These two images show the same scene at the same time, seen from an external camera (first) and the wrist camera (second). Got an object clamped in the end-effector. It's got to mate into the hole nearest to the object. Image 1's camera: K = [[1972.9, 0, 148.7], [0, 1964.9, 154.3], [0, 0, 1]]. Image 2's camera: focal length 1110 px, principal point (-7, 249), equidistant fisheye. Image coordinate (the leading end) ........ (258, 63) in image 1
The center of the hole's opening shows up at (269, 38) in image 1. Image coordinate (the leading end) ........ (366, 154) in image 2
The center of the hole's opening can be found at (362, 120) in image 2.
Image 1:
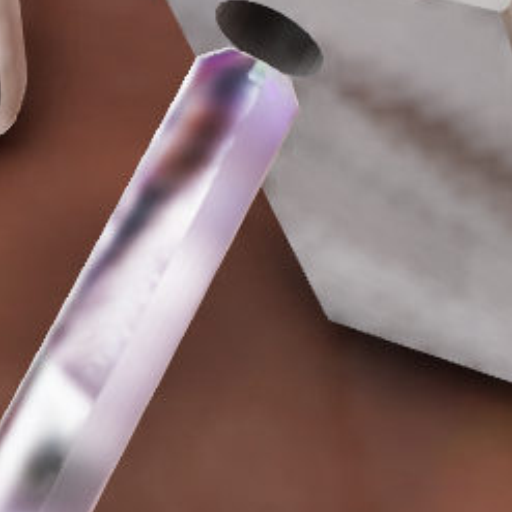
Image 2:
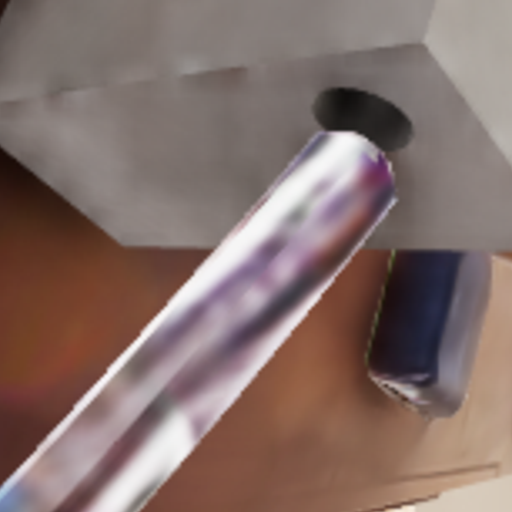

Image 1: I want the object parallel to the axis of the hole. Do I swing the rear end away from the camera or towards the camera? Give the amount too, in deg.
Towards, 20 deg
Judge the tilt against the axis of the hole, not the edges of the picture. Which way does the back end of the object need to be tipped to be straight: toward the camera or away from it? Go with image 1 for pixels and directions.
The back end needs to be tipped toward the camera.
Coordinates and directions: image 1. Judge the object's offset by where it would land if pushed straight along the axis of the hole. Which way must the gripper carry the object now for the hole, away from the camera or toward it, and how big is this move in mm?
Away from the camera, 1.7 mm.
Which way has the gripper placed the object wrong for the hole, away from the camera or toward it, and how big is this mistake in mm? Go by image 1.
Toward the camera, 1.7 mm.
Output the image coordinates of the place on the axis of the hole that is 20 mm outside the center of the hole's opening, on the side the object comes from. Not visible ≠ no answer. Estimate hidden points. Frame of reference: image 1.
(186, 178)
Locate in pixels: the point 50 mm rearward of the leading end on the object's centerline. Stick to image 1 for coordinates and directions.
(50, 458)
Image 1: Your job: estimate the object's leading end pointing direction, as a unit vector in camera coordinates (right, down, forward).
[0.47, -0.88, 0.03]
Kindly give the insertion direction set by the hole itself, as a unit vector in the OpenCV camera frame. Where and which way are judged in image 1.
[0.48, -0.80, 0.37]
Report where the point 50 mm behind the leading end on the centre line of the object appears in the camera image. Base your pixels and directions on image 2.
(102, 463)
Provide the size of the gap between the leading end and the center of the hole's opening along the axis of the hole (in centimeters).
0.43 cm
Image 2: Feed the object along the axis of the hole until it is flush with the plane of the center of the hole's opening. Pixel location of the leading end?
(375, 126)
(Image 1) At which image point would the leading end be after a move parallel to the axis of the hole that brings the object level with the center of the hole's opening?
(276, 34)
